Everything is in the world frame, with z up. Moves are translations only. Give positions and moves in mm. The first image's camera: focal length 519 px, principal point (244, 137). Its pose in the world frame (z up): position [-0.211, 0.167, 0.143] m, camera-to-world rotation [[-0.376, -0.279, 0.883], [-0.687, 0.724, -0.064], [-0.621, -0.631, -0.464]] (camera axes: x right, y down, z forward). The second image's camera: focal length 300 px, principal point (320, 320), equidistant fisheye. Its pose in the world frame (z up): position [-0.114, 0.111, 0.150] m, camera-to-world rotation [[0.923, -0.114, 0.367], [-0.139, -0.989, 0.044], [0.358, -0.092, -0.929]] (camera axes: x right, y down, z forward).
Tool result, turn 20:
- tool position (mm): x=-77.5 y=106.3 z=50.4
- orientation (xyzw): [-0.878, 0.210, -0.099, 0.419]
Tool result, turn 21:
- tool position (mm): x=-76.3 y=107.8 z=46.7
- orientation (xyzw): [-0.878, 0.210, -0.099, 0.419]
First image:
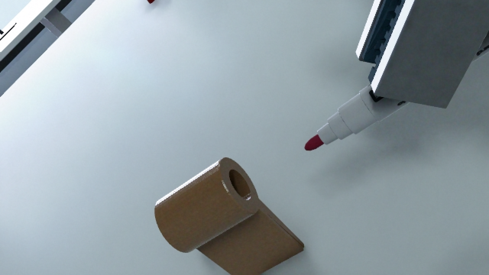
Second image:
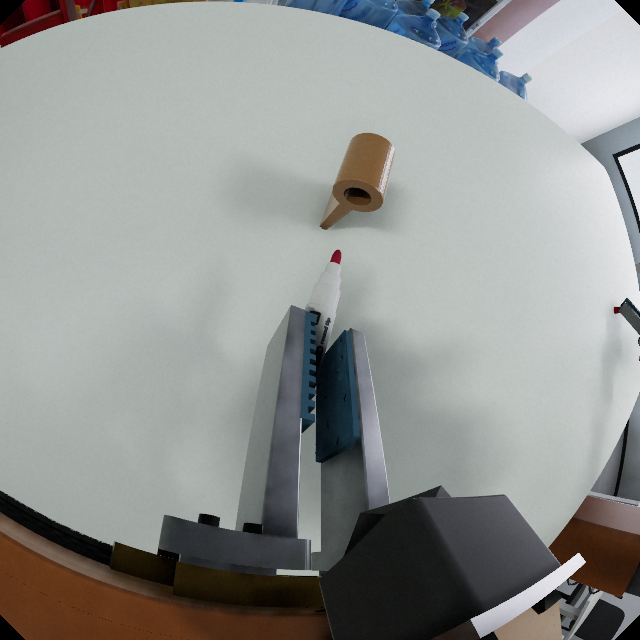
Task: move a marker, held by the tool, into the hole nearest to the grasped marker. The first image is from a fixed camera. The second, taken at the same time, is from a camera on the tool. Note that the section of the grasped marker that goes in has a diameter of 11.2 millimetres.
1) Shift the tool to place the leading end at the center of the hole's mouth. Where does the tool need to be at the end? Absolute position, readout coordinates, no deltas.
x=-63.5 y=132.7 z=48.5
